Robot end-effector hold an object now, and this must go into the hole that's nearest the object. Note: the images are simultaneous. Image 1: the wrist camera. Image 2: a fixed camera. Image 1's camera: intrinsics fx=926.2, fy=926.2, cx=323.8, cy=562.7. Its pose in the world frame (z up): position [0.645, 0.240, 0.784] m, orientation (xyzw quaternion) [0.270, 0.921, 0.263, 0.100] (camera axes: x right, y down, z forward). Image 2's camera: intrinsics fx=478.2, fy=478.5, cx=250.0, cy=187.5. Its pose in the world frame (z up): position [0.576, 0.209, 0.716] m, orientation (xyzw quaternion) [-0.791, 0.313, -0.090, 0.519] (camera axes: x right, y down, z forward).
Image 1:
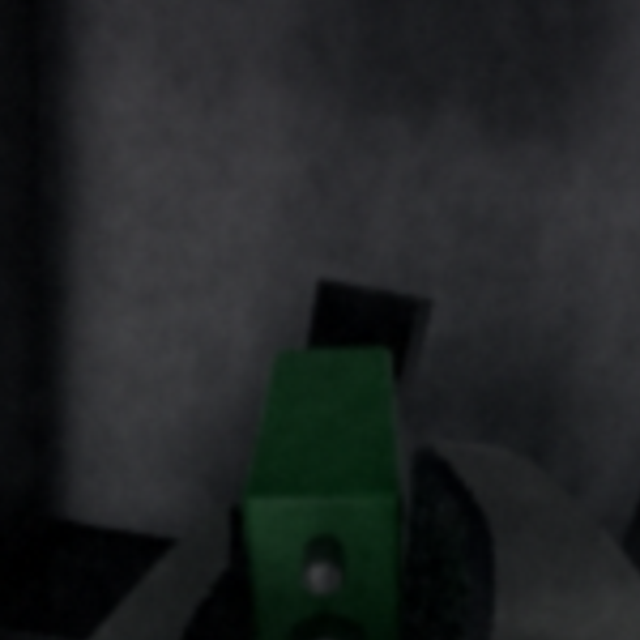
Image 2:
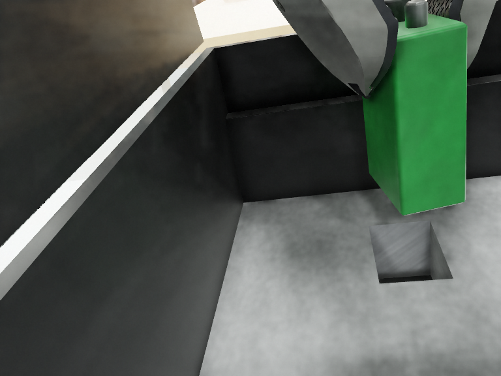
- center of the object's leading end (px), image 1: (334, 431)
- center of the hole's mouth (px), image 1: (358, 373)
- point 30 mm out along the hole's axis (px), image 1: (356, 442)
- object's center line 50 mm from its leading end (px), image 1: (326, 600)
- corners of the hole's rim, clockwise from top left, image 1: (317, 277), (435, 299), (396, 460), (289, 440)
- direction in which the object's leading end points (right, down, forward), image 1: [0.03, -0.54, 0.84]
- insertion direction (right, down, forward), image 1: [0.04, -0.54, 0.84]
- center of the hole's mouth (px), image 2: (406, 249)
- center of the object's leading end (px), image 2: (413, 188)
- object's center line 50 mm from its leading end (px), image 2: (405, 22)
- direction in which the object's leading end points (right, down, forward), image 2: [0.19, 0.87, 0.45]
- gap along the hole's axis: 21 mm
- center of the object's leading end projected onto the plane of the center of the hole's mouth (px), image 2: (415, 243)
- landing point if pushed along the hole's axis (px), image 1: (338, 385)
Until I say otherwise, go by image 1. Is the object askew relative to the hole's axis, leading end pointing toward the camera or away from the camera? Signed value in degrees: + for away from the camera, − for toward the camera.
0
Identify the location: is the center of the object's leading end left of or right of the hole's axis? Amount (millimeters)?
left, 4 mm
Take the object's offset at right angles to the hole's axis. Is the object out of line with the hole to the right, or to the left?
left
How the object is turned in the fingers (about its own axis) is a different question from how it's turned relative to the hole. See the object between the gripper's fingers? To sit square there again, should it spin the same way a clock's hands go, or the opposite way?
It should spin the same way as a clock's hands, by 2°.
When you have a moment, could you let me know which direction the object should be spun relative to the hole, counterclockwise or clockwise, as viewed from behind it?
Clockwise
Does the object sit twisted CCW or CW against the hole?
It sits twisted 12° CCW.
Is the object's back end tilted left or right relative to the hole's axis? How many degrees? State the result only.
right, 1°
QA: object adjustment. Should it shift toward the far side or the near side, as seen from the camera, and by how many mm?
Near side, 3 mm
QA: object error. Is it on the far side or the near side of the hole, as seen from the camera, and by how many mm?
Far side, 3 mm
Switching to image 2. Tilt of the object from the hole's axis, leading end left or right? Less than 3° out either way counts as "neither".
neither
